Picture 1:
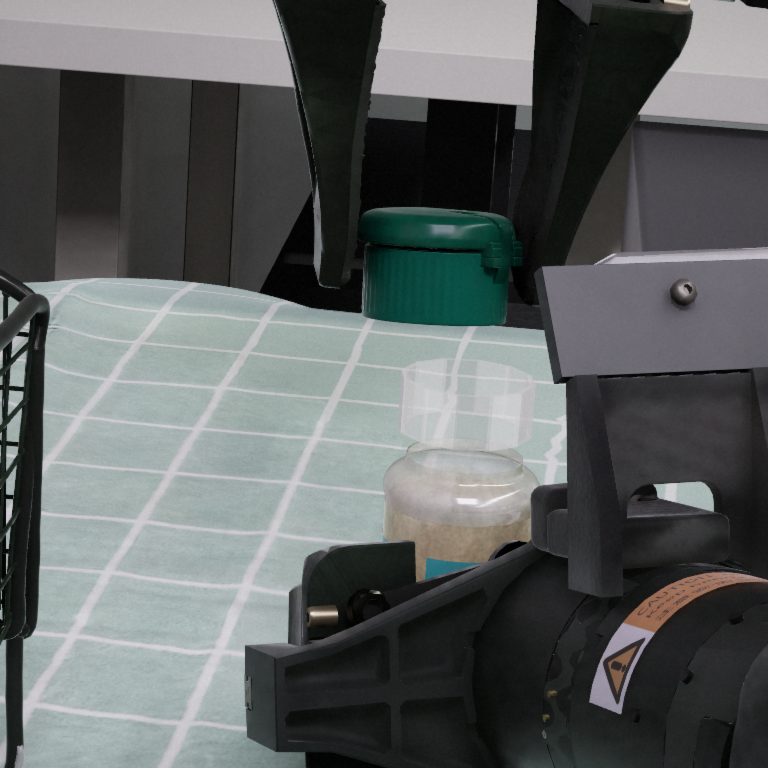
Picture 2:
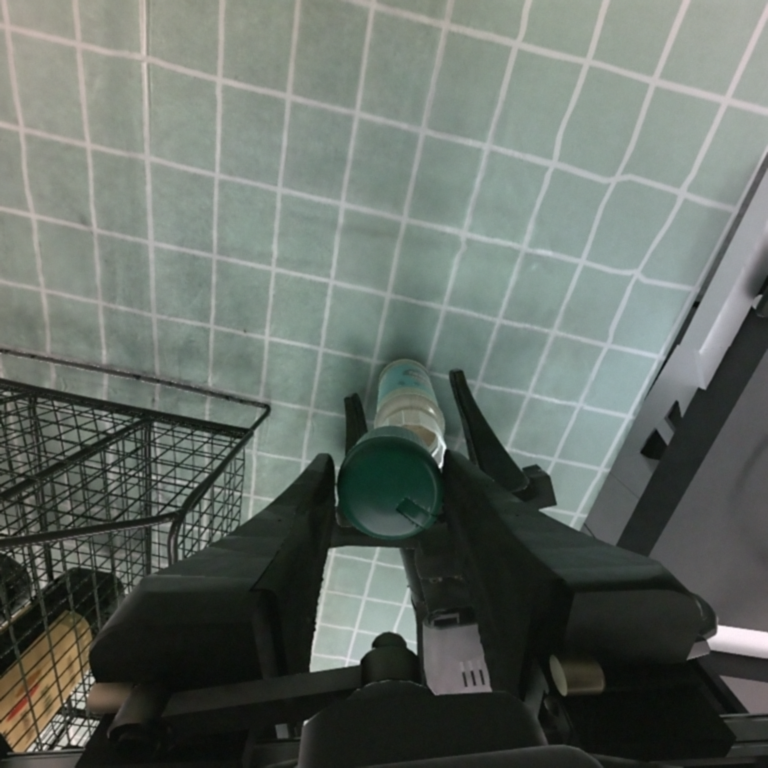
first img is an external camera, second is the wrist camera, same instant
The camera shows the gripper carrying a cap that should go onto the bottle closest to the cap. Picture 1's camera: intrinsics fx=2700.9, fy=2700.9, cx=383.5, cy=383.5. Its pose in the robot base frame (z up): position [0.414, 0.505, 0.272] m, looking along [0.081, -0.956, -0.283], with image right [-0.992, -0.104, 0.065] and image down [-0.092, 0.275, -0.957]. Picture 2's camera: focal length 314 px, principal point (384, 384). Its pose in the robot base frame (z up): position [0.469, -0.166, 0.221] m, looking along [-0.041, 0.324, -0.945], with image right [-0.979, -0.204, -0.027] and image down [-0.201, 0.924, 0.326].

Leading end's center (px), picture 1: (433, 319)
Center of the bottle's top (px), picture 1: (468, 377)
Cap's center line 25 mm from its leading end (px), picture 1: (439, 211)
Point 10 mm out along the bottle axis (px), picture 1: (471, 335)
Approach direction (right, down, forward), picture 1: [-0.07, 0.96, 0.28]
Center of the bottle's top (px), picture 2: (410, 453)
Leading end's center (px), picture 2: (391, 464)
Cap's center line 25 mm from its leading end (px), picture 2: (390, 495)
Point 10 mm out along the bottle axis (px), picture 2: (412, 466)
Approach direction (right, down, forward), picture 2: [0.03, -0.33, 0.95]
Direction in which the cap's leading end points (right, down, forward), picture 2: [0.03, -0.15, 0.99]
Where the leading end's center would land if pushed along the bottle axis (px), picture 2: (391, 448)
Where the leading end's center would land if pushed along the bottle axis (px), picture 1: (429, 372)
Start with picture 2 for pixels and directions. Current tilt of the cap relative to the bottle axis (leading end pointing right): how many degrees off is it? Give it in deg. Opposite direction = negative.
-1
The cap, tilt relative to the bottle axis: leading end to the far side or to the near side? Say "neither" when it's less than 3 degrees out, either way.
Far side
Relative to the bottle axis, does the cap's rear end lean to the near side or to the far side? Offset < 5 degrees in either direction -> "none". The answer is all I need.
Near side
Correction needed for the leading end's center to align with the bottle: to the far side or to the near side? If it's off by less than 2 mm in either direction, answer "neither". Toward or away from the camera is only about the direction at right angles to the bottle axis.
Far side
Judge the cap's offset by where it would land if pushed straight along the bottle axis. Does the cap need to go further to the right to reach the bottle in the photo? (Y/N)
Y
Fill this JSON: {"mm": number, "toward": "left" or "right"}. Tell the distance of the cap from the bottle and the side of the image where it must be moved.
{"mm": 8.5, "toward": "right"}
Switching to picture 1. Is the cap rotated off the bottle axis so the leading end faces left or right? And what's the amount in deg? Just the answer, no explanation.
Right, 1 degree
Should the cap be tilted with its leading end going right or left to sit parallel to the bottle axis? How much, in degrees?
Left, 1 degree
